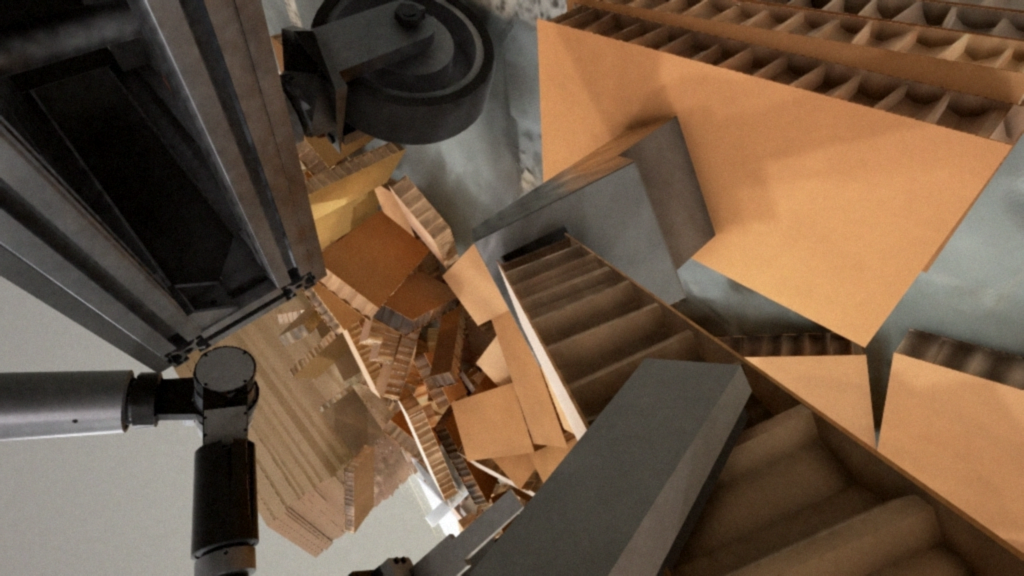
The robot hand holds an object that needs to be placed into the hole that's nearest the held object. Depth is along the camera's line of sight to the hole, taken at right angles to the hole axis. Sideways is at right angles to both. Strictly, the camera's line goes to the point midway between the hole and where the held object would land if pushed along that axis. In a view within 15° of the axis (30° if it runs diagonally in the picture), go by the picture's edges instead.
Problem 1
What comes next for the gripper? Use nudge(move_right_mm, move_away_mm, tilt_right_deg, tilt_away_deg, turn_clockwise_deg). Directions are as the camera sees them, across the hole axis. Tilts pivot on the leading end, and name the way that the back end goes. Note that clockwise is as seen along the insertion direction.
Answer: nudge(3.2, 0.4, -4, 1, -6)

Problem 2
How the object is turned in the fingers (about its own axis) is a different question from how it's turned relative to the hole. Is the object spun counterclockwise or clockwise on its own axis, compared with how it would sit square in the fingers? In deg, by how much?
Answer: 9 deg clockwise

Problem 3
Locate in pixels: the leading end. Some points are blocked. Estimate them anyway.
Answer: (542, 279)

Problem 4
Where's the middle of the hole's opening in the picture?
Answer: (549, 272)

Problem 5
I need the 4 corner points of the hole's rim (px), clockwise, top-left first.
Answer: (500, 257), (567, 223), (596, 286), (531, 317)

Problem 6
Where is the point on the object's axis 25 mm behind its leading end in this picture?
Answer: (560, 302)

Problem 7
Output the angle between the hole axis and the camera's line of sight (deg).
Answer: 20

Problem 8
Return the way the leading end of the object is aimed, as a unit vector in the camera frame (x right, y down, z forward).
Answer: [-0.16, -0.29, 0.94]

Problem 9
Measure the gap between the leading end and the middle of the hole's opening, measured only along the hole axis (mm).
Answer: 5

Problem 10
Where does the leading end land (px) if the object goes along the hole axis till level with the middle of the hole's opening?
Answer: (540, 275)
